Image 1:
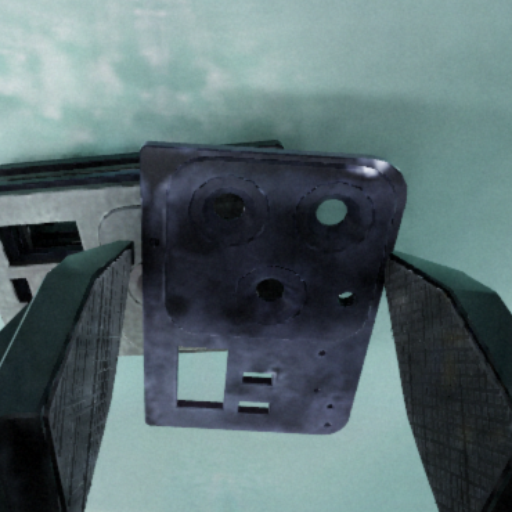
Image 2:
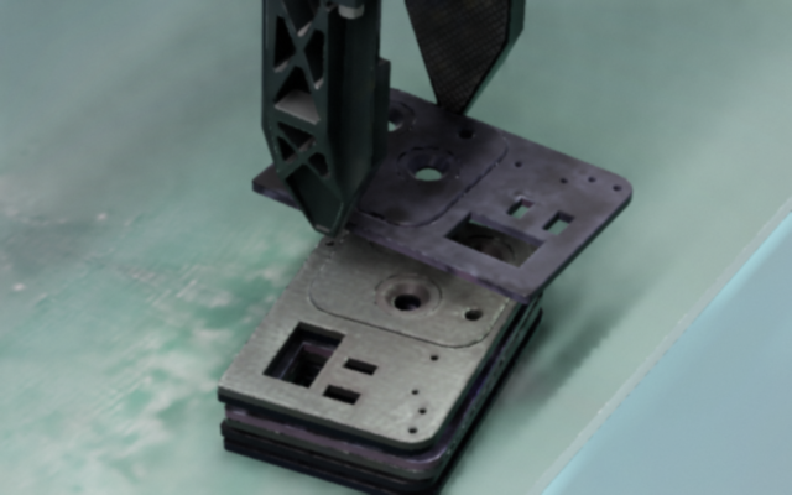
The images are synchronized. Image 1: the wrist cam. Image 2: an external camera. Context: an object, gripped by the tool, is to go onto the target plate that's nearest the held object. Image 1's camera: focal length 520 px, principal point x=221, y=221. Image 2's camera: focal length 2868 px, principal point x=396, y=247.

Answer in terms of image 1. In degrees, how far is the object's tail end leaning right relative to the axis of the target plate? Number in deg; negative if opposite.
2
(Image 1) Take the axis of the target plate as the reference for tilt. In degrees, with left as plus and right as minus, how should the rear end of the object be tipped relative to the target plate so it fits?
+2°
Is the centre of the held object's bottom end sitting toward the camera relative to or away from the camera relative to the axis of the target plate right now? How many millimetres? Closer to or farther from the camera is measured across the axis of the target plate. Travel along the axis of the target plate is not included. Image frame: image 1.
Toward, 3.9 mm
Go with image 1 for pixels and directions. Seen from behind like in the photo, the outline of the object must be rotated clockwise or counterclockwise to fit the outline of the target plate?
counterclockwise
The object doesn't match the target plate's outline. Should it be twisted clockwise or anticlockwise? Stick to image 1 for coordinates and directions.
anticlockwise
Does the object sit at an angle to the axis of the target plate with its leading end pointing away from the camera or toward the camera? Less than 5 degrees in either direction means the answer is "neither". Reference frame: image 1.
neither
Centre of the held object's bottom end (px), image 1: x=258, y=308
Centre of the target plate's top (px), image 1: x=195, y=285
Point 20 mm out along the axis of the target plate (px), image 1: x=186, y=342
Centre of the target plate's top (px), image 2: x=425, y=272
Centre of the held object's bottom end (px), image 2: x=446, y=190
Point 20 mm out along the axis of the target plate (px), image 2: x=425, y=203
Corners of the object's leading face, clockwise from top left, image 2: x=249, y=189, x=371, y=86, x=642, y=191, x=528, y=306
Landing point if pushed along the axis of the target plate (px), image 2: x=445, y=231
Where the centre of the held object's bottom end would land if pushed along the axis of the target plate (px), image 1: x=257, y=276
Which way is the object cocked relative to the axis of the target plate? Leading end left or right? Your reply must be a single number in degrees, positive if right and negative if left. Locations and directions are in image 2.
-1
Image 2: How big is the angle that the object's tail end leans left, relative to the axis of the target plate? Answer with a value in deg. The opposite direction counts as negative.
-1
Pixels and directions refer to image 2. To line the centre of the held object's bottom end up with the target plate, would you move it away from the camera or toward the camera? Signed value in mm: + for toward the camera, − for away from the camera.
14.8
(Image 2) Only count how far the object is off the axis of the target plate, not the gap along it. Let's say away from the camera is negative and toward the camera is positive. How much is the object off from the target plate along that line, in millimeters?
-14.8 mm
